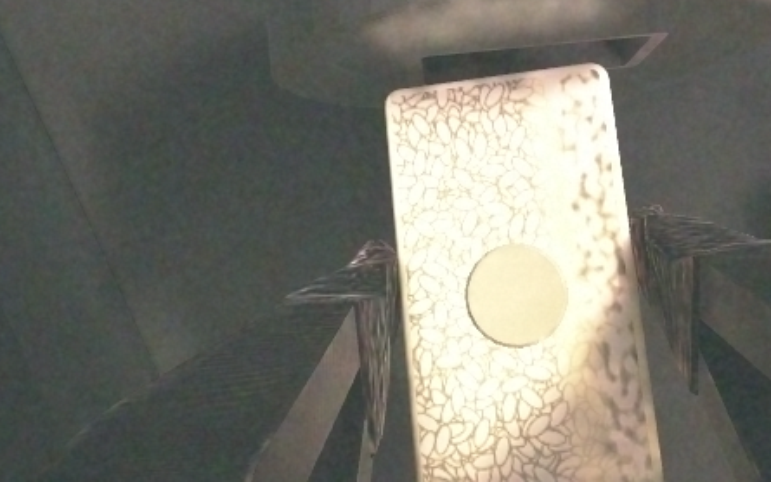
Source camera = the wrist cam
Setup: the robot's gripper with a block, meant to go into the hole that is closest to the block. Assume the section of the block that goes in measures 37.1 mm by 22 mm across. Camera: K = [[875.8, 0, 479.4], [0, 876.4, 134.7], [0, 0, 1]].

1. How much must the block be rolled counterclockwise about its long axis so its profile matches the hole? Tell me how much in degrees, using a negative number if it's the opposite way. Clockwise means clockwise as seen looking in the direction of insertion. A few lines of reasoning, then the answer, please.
Across its leading end, its midline runs from (398, 104) to (603, 76)
Matched to the hole, that would run from (395, 100) to (602, 81)
So it's rolled about 9° counterclockwise
Answer: -9
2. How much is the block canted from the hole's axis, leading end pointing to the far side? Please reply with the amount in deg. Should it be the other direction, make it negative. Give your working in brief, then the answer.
If it were straight, the block would be seen about 80° from end-on
It's seen about 75° from end-on
Its tail end leans 80 - 75 = 5° to the near side, so its leading end points to the far side
Answer: +5
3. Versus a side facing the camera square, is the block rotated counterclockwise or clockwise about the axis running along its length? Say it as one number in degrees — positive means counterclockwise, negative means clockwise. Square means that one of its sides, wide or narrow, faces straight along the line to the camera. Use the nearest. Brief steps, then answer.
Across its leading end, its midline runs from (398, 104) to (603, 76)
Square to the camera, that would run from (396, 102) to (603, 79)
So it's rolled about 5° counterclockwise
Answer: +5
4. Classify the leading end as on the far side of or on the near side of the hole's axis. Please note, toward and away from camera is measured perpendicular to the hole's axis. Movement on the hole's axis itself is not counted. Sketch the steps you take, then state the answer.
Leading end at (499, 91), hole at (530, 61)
Gap along the axis ≈ 5.7 mm
Pushed straight in, it lands at (496, 59)
Its miss has a component of 6.5 px to the near side
Scale that way ≈ 1.18 px/mm
Offset = 6.5 / 1.18 = 5.5 mm
Answer: near side
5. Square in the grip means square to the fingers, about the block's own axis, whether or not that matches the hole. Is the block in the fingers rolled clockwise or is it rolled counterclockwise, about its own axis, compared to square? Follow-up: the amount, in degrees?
8° counterclockwise
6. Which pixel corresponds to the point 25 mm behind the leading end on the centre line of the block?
(515, 233)
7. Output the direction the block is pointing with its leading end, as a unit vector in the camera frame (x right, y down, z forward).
[-0.10, -0.97, 0.22]
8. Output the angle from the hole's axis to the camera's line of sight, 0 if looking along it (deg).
78
